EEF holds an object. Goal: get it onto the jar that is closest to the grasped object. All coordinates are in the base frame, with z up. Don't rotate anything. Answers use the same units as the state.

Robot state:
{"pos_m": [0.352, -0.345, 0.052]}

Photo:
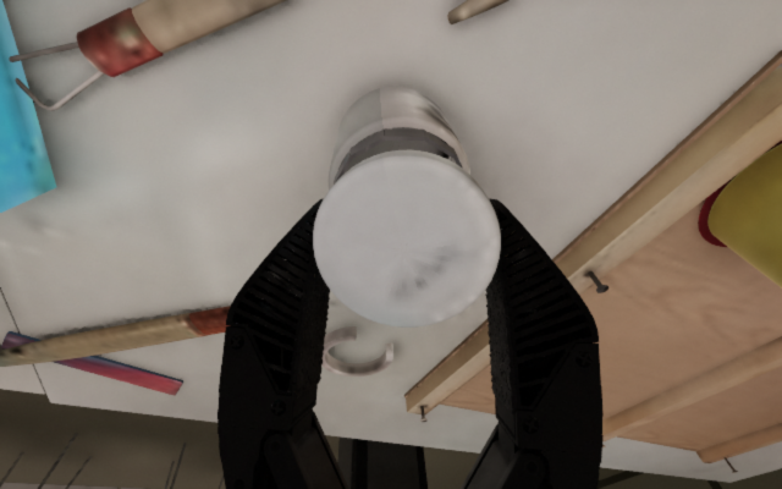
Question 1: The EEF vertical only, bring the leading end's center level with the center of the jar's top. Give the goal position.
[0.352, -0.345, 0.032]
